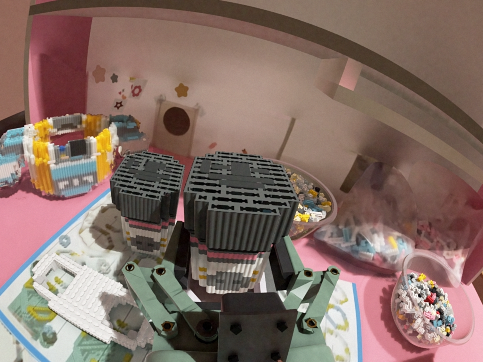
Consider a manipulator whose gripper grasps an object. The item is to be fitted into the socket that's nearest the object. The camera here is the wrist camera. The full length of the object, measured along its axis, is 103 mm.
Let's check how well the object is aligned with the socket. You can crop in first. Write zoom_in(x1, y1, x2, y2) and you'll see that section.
zoom_in(120, 130, 320, 330)
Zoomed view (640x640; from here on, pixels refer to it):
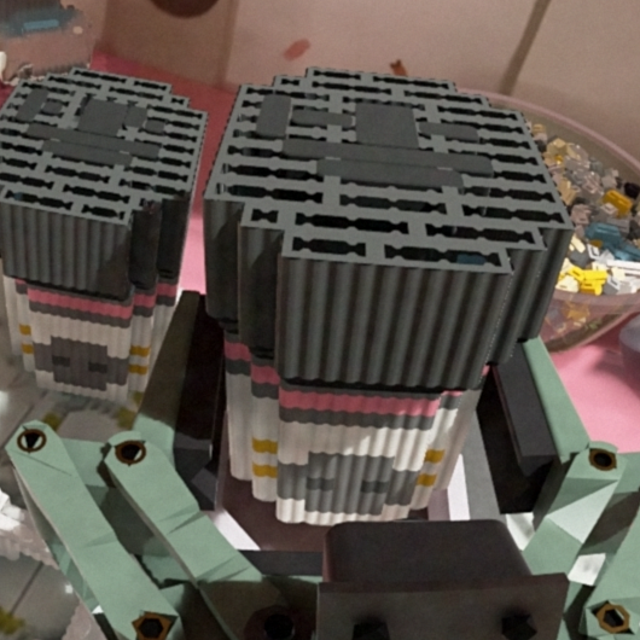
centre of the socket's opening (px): (340,482)
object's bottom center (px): (340,453)
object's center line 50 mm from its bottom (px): (358,323)
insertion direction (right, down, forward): [-0.27, 0.82, 0.51]
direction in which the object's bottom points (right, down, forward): [-0.13, 0.88, 0.47]
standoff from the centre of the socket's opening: 6.6 mm
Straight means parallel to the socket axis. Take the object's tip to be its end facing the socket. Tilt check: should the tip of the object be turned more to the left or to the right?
left
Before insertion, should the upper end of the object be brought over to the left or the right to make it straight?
right
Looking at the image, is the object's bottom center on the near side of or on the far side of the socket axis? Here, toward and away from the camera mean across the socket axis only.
far side
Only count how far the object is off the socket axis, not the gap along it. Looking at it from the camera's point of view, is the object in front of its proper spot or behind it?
behind
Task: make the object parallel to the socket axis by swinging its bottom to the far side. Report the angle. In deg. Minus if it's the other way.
1
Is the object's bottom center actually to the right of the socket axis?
no
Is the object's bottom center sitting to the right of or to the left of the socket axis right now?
left
